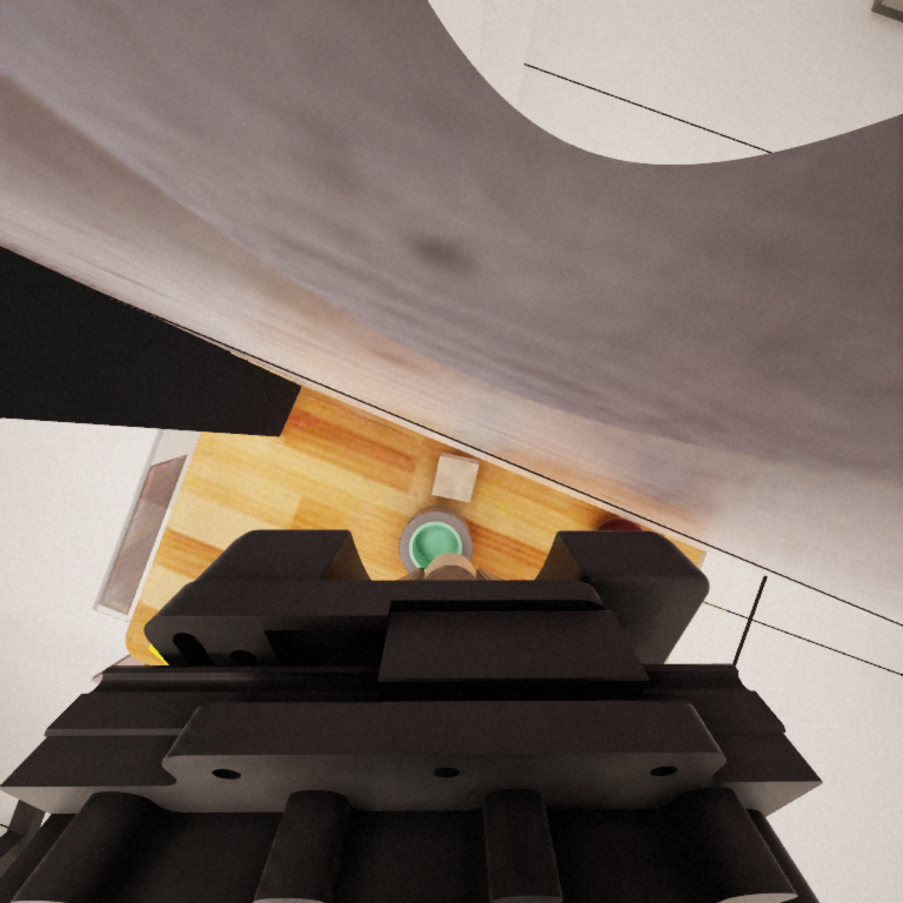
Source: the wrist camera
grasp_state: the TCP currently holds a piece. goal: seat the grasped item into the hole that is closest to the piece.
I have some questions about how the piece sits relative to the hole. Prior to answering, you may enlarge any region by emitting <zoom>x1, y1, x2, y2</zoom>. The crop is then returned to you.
<zoom>390, 510, 510, 630</zoom>
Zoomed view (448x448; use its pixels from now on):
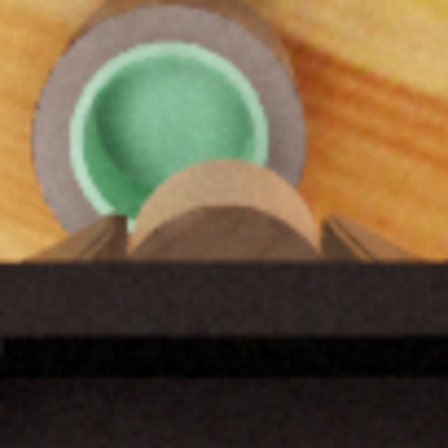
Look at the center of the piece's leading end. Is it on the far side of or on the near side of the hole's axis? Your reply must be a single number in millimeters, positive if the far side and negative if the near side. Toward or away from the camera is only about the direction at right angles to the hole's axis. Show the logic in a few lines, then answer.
Leading end at [224, 260], hole at [168, 141]
Gap along the axis ≈ 30.9 mm
Pushed straight in, it lands at [225, 182]
Its miss has a component of 36.4 px to the far side
Scale that way ≈ 5.33 px/mm
Offset = 36.4 / 5.33 = 6.8 mm
So: 6.8
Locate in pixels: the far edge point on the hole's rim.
[160, 228]
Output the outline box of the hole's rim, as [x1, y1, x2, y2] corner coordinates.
[81, 54, 255, 228]
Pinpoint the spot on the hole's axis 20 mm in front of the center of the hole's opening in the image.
[161, 183]
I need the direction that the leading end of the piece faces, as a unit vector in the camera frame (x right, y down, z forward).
[0.00, 0.16, 0.99]
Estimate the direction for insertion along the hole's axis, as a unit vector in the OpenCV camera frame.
[0.00, 0.01, 1.00]
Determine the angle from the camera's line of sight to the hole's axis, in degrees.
20
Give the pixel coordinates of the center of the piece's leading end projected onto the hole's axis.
[156, 210]
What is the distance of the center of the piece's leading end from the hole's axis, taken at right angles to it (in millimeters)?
13.3
